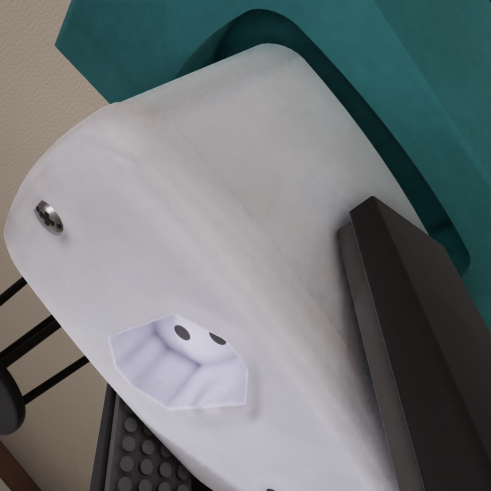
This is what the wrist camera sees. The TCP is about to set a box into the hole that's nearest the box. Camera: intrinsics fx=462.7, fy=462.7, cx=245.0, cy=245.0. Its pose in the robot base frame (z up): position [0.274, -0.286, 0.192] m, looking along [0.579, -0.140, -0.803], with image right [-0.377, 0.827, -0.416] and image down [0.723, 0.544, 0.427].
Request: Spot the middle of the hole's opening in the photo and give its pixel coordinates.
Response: (303, 183)

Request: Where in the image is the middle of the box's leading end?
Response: (292, 229)

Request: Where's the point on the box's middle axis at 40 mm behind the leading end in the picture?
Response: (195, 339)

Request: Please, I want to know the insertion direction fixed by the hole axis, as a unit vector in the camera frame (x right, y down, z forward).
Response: [0.54, -0.72, 0.44]

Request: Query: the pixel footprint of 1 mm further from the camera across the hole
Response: 2.4

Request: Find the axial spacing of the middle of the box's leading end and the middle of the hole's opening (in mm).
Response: 12.5 mm

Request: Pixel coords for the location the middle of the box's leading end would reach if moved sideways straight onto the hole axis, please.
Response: (278, 217)

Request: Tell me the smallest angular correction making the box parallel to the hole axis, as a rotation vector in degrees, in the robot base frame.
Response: [-2, 17, 1]

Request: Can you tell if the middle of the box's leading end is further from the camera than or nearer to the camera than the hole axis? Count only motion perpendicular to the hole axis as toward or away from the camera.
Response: further

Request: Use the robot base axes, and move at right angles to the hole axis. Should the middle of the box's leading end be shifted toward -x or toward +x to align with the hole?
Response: -x

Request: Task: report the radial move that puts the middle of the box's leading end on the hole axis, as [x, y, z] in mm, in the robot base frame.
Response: [-1.1, -4.4, 0.6]

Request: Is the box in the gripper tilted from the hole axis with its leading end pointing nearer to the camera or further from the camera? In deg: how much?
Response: further, 17°

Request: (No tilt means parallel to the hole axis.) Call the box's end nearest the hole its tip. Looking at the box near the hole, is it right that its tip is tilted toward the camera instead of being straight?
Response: No

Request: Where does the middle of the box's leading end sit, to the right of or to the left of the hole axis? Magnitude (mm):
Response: right, 4.5 mm
